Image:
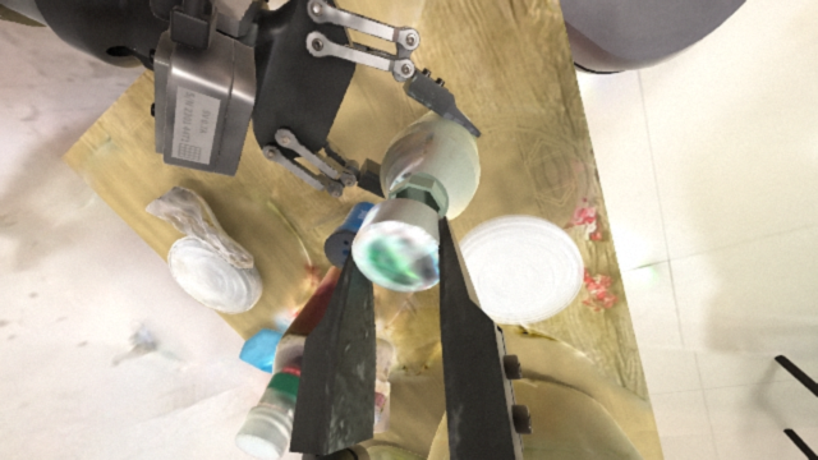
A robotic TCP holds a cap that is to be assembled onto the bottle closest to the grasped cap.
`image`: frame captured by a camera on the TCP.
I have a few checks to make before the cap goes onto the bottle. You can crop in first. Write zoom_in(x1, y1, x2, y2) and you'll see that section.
zoom_in(320, 130, 490, 300)
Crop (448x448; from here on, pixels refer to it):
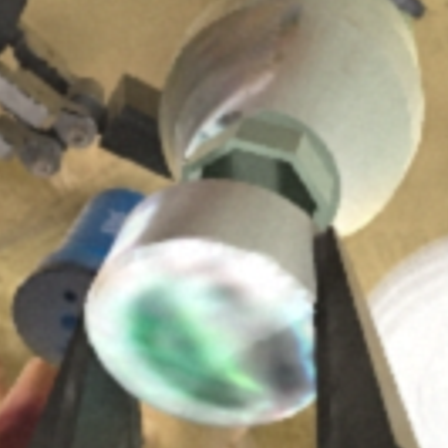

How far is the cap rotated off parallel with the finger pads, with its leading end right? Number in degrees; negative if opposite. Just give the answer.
0

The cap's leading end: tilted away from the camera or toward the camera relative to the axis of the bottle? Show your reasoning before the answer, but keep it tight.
If it were straight, the cap would be seen about 31° from end-on
It's seen about 40° from end-on
Its rear end leans 40 - 31 = 9° away from the camera, so its leading end points toward the camera
=> toward

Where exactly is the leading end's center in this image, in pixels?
(227, 273)

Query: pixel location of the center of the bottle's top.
(248, 215)

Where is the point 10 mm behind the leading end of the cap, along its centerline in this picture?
(214, 324)

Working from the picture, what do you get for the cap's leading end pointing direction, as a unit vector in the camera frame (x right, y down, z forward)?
[0.15, -0.61, 0.78]

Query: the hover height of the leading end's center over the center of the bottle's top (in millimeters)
19.4 mm

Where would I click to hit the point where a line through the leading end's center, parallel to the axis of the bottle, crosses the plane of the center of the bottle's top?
(249, 213)

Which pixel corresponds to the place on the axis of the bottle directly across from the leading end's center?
(226, 275)

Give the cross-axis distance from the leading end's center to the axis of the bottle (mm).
0.4 mm
